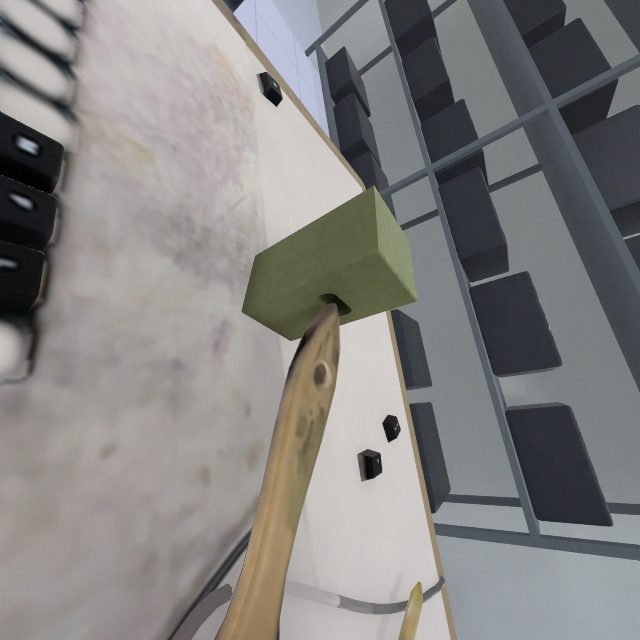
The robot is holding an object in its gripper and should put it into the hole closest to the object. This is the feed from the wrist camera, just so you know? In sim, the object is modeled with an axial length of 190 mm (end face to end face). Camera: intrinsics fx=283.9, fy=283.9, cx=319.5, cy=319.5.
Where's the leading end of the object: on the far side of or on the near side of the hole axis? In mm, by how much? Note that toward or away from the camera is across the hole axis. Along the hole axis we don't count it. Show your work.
Leading end at [331, 304], hole at [333, 305]
Gap along the axis ≈ 2.1 mm
Pushed straight in, it lands at [332, 300]
Its miss has a component of 4.5 px to the near side
Scale that way ≈ 1.29 px/mm
Offset = 4.5 / 1.29 = 3.5 mm
Answer: near side, 3.5 mm

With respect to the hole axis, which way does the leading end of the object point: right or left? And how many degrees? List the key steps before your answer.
Leading end at [331, 304]
50 mm back along its center line: [304, 421]
If it were straight, that would be at [326, 424]
The difference has a component of 22.4 px left
At about 2.88 px/mm, that's 22.4 / 2.88 = 7.8 mm
Its rear end leans asin(7.8 / 50) = 9° that way, so its leading end points right
Answer: right, 9°

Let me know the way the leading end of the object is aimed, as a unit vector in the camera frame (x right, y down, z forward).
[0.21, -0.84, 0.49]

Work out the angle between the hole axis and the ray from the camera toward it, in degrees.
56°

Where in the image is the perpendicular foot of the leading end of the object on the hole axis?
[333, 309]

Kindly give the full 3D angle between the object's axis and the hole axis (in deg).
9°
